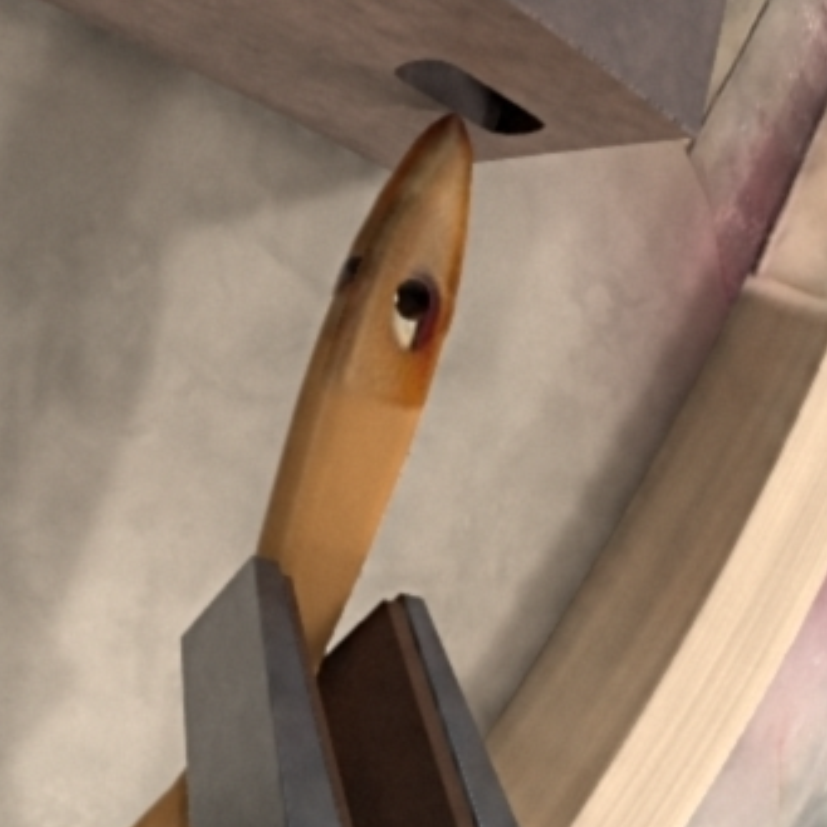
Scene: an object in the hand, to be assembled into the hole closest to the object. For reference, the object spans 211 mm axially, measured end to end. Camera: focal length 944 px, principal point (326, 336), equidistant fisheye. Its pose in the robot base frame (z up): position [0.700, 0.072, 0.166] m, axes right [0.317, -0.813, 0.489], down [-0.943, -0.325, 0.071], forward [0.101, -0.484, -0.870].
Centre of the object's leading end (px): (454, 115)
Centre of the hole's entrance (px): (470, 99)
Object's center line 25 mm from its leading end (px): (409, 257)
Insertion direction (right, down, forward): [0.32, -0.94, 0.10]
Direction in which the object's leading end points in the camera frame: [0.32, -0.94, 0.10]
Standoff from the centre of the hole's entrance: 0.7 mm
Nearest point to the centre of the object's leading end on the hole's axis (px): (469, 103)
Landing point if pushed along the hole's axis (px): (455, 111)
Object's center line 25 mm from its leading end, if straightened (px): (408, 257)
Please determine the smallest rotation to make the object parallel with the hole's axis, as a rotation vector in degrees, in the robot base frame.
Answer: [0, 0, 0]
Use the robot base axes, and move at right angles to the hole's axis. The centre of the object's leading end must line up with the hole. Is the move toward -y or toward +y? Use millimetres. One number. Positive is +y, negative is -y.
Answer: 2.4
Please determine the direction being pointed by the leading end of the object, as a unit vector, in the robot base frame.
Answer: [1.00, 0.00, 0.00]
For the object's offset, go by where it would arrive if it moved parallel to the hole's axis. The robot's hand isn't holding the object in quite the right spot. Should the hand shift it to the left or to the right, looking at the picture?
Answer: It should shift it to the right.
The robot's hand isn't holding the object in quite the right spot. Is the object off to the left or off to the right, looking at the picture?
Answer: It's off to the left.
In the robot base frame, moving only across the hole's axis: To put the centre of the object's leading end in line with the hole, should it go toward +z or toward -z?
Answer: +z
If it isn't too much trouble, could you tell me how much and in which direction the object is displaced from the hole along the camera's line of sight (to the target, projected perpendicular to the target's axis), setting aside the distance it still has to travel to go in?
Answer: 6.9 mm away from the camera
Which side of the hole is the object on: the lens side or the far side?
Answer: the far side
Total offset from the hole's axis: 7.1 mm
